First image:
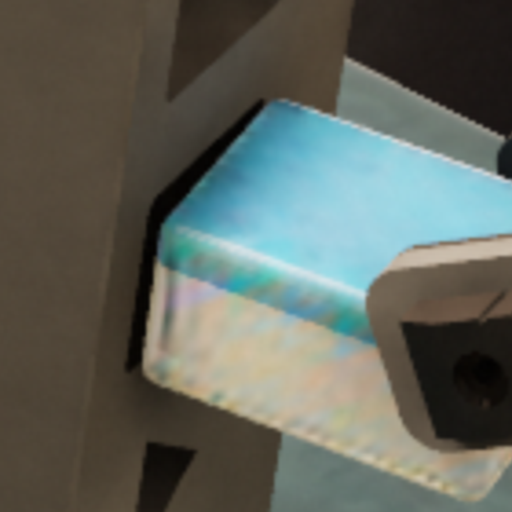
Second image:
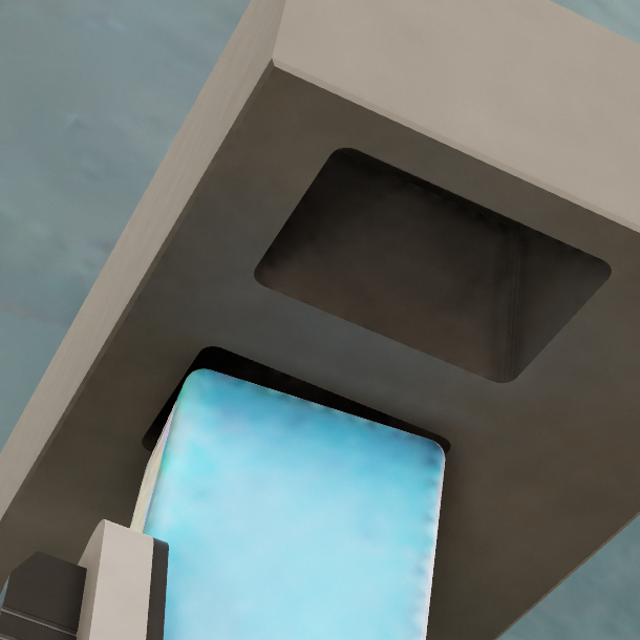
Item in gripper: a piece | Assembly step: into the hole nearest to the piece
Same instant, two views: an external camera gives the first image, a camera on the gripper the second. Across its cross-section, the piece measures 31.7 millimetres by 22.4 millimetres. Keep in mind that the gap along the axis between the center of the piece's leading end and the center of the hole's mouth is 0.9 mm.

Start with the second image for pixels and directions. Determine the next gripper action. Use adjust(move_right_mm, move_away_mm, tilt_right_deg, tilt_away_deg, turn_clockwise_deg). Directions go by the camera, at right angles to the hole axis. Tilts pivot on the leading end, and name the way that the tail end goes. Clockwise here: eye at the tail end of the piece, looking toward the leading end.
adjust(-0.3, 0.2, 0, -2, 6)
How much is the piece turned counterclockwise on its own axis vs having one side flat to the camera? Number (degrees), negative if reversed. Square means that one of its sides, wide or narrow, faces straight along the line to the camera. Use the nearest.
-11
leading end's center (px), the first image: (204, 234)
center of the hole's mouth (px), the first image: (196, 234)
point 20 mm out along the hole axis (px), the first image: (355, 289)
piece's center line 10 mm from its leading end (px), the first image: (283, 263)
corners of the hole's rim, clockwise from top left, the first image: (149, 202), (267, 92), (240, 263), (123, 379)
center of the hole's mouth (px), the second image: (293, 444)
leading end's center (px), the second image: (294, 450)
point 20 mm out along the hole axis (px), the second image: (267, 586)
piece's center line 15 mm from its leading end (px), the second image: (274, 556)
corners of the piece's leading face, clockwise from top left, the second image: (194, 357), (450, 439), (384, 532), (147, 460)
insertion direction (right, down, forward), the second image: [0.10, -0.71, 0.70]
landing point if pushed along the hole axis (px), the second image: (296, 444)
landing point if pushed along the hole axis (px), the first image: (197, 231)
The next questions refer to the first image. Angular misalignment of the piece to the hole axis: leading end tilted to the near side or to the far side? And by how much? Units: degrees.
1° to the near side
